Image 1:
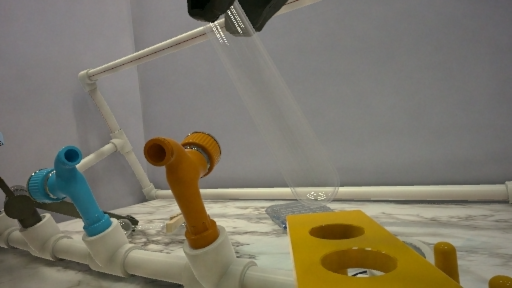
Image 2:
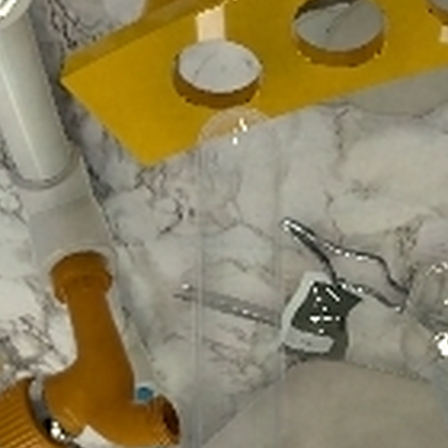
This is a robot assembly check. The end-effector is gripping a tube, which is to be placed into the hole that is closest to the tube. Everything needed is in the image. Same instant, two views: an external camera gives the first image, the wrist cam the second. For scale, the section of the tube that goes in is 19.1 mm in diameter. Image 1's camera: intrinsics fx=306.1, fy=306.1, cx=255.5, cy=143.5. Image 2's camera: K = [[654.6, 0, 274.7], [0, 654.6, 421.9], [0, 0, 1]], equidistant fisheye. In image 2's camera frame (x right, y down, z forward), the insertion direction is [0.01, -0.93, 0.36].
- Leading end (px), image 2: [240, 111]
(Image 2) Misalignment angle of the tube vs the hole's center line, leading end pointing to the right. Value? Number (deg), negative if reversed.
-3
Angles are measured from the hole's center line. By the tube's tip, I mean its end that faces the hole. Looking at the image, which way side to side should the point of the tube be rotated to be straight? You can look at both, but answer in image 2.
Right
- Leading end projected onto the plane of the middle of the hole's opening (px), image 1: [329, 235]
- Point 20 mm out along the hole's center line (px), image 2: [210, 130]
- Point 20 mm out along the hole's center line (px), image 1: [331, 182]
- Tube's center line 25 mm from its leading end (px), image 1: [295, 148]
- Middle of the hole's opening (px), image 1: [336, 231]
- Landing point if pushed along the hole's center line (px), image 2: [243, 78]
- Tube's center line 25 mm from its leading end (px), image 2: [239, 213]
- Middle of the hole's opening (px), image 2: [217, 76]
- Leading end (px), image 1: [326, 204]
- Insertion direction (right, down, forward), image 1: [0.09, 1.00, -0.01]
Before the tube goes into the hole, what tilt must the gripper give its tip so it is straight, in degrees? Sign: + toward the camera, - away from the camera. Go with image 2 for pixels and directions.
-25°
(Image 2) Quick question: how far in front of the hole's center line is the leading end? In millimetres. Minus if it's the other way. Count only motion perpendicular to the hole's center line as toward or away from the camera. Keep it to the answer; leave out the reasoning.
-0.2
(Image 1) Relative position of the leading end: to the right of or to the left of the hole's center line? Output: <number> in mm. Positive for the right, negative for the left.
-2.7
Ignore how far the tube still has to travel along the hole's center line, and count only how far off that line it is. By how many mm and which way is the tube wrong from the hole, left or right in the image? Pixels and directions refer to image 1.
2.7 mm left
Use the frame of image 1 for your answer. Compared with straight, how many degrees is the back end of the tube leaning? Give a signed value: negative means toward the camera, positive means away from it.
+8°
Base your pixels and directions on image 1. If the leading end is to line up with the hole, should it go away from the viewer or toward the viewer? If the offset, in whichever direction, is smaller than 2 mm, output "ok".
Away
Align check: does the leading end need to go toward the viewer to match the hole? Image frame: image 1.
No
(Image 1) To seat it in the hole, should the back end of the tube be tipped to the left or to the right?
right
